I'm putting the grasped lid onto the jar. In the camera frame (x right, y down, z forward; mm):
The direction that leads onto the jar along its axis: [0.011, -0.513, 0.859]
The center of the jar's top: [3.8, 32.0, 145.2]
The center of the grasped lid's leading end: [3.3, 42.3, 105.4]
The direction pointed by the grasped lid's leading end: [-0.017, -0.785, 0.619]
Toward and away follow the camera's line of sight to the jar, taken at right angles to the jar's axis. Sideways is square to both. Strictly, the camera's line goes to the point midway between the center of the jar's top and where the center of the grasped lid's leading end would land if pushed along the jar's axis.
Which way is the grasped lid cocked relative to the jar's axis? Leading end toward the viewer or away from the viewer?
Toward
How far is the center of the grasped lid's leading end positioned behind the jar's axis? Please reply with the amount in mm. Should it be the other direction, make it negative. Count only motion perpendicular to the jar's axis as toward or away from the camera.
-11.6
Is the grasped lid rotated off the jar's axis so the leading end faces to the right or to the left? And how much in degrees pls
Left, 1°
